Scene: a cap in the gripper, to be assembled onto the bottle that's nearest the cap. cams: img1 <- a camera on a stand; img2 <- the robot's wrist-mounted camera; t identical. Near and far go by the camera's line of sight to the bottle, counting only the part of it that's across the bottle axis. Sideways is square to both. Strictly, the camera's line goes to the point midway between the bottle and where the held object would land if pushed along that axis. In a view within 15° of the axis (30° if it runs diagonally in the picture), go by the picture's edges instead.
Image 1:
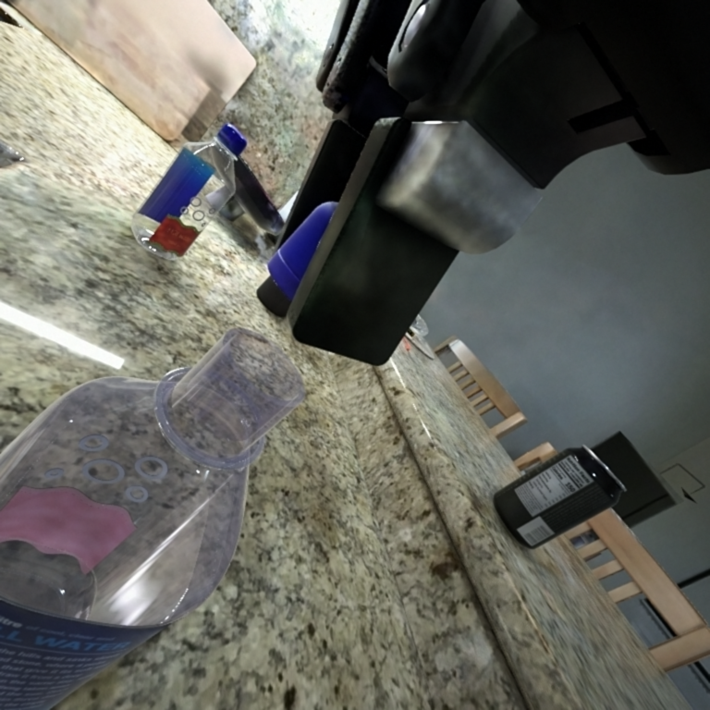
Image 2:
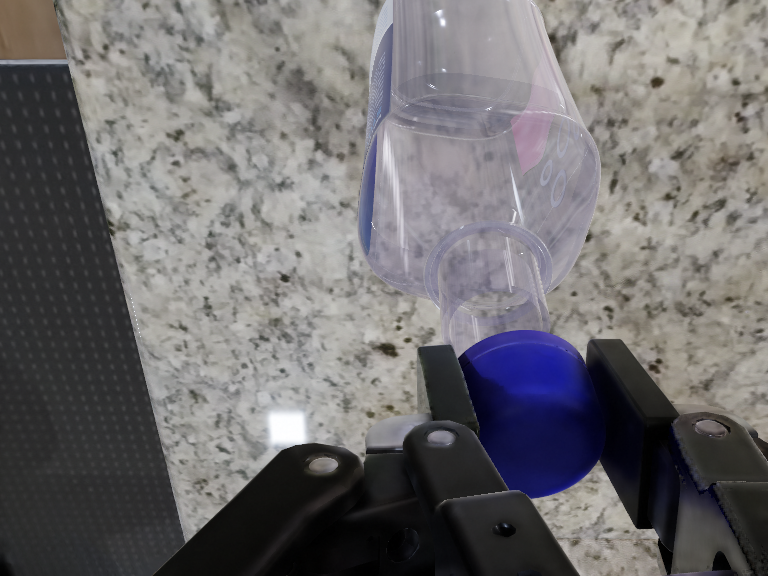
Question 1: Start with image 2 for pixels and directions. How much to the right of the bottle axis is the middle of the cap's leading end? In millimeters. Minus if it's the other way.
2.3

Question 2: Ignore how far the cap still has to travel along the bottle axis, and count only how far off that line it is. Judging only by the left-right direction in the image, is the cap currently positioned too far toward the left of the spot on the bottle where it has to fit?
No

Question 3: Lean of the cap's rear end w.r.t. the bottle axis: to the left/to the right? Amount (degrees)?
4 degrees right

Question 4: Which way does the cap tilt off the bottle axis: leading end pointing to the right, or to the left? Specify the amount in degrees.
4 degrees left
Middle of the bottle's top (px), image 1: [267, 365]
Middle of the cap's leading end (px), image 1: [318, 307]
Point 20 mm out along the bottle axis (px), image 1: [322, 312]
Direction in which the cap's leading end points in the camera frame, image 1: [-0.69, 0.69, 0.23]
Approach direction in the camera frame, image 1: [-0.72, 0.64, 0.27]
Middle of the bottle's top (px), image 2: [495, 328]
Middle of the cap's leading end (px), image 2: [515, 386]
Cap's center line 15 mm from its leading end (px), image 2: [529, 437]
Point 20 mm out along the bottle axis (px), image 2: [504, 388]
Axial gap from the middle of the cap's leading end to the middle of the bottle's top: 19.6 mm
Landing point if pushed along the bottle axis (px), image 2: [505, 327]
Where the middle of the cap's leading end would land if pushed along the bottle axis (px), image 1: [265, 359]
